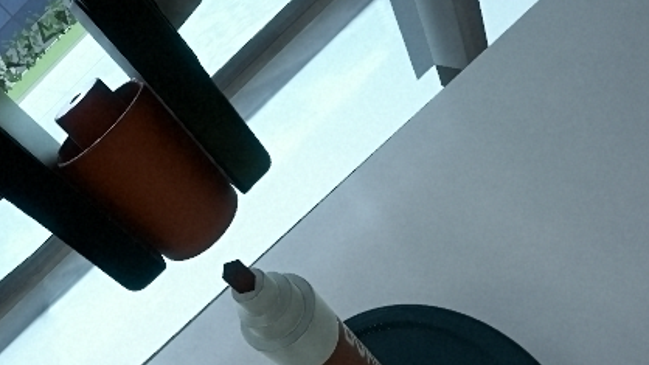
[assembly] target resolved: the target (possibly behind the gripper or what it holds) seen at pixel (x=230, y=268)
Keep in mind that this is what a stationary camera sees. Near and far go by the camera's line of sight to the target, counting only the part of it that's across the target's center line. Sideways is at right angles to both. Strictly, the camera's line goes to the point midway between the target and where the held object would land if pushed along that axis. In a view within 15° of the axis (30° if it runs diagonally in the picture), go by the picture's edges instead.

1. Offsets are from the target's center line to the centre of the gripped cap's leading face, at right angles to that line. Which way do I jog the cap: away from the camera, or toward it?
toward
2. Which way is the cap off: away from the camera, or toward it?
away
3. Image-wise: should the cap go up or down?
Down
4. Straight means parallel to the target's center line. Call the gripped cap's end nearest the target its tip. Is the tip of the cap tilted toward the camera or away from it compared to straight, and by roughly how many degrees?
Toward the camera, 3°
